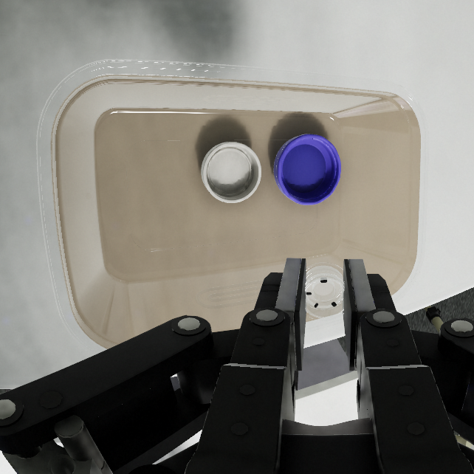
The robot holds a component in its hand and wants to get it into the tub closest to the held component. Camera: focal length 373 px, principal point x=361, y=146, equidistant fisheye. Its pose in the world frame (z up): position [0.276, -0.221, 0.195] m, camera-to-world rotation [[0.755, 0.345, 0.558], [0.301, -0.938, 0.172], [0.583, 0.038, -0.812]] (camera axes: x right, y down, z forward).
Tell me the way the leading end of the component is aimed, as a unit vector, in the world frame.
[0.40, 0.20, -0.89]
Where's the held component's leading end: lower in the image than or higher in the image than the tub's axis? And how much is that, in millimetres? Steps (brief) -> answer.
Leading end at x=323, y=284, tub at x=269, y=215
Gap along the axis ≈ 22.4 mm
Pushed straight in, it lands at x=296, y=265
Its miss has a component of 54.7 px down in the image
Scale that way ≈ 2.35 px/mm
Offset = 54.7 / 2.35 = 23.3 mm
=> Lower, 23.3 mm
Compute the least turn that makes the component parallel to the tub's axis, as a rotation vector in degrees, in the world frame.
[-12, 24, 0]
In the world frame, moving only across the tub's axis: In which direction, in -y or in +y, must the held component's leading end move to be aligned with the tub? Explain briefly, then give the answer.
Move right ≈ -10.6 mm, along [0.93, 0.37, 0.00]
Move down in the image ≈ -23.3 mm, along [0.37, -0.93, 0.00]
y: -10.6 × 0.37 + -23.3 × -0.93 = 17.7 mm
=> +y
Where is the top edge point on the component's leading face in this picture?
x=322, y=260
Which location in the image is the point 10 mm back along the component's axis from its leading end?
x=324, y=296
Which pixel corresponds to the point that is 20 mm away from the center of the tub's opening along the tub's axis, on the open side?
x=291, y=226
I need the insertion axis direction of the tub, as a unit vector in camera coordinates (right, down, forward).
[-0.58, -0.04, 0.81]
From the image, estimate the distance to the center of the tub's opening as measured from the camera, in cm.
14.8 cm
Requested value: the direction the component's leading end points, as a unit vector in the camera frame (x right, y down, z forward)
[-0.16, -0.09, 0.98]
